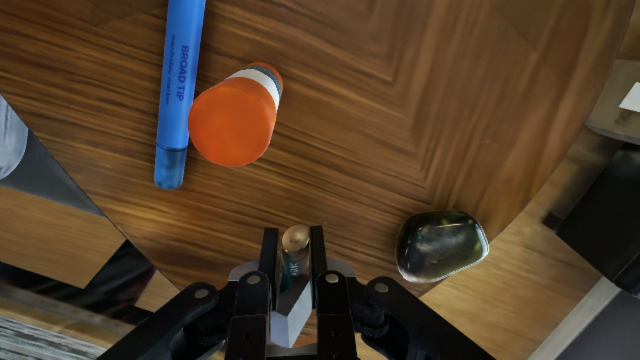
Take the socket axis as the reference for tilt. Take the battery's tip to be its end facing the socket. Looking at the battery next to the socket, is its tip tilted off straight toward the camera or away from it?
Its tip is tilted off away from the camera.
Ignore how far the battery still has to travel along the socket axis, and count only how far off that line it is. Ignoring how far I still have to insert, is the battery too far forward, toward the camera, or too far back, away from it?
It's too far back.
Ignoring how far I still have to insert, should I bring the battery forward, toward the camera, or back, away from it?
I should bring it forward.
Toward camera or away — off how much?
8.2 mm away from the camera.
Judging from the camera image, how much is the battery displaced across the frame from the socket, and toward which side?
11.3 mm toward the right
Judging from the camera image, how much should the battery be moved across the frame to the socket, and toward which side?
11.3 mm toward the left
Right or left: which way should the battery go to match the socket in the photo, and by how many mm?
Left, 11.3 mm
